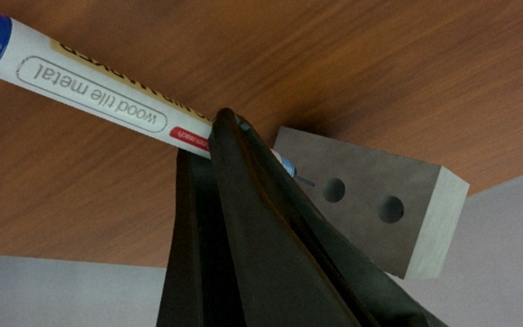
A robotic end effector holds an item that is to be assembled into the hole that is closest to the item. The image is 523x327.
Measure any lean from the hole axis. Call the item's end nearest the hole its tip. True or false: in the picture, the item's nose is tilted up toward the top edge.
False
